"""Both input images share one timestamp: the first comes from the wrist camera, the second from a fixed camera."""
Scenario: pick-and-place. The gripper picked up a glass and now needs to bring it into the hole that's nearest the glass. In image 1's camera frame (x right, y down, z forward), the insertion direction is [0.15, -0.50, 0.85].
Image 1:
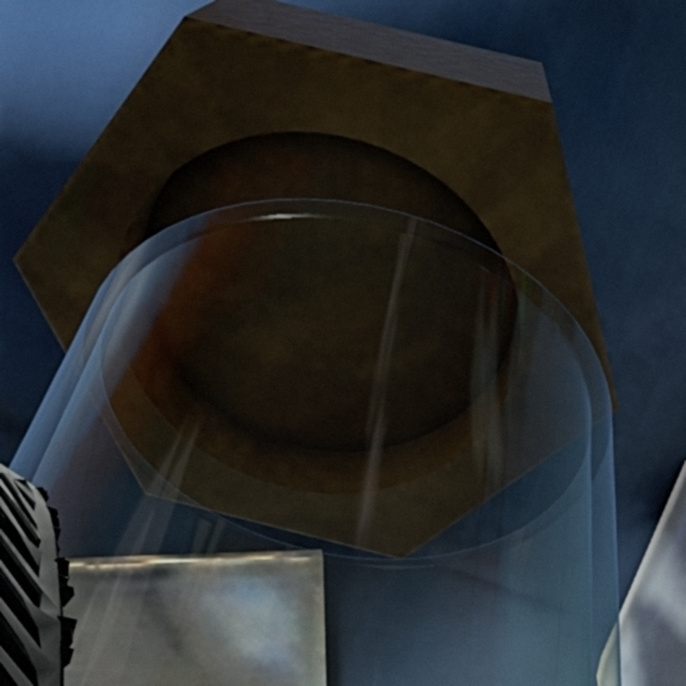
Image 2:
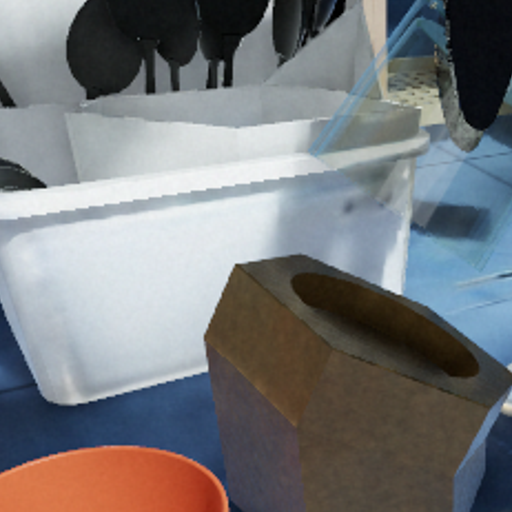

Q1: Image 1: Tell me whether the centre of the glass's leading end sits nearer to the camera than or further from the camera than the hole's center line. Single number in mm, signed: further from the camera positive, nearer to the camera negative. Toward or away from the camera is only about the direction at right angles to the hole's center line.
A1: -12.2
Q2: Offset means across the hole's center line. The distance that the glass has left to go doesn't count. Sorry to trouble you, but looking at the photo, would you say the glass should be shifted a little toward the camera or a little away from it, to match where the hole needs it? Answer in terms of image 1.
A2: away
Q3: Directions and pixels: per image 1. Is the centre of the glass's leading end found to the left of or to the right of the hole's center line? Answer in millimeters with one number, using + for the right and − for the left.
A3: +8.4
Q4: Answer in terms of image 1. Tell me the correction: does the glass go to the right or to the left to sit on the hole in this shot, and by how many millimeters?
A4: To the left, 8.4 millimeters
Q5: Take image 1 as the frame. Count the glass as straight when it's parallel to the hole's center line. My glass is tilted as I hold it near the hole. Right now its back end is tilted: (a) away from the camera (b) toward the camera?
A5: a
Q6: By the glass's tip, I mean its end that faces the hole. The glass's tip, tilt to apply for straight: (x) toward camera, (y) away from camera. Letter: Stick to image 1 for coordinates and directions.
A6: y
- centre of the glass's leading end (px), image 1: [337, 419]
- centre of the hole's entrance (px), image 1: [311, 335]
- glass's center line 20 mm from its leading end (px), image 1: [310, 539]
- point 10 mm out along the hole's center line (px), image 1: [300, 362]
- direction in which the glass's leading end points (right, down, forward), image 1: [0.17, -0.68, 0.72]
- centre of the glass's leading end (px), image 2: [396, 213]
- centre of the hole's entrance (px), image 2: [388, 324]
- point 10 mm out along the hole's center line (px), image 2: [399, 301]
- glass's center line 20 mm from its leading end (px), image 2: [427, 167]
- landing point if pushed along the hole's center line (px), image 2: [352, 307]
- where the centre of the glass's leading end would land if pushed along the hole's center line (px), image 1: [371, 295]
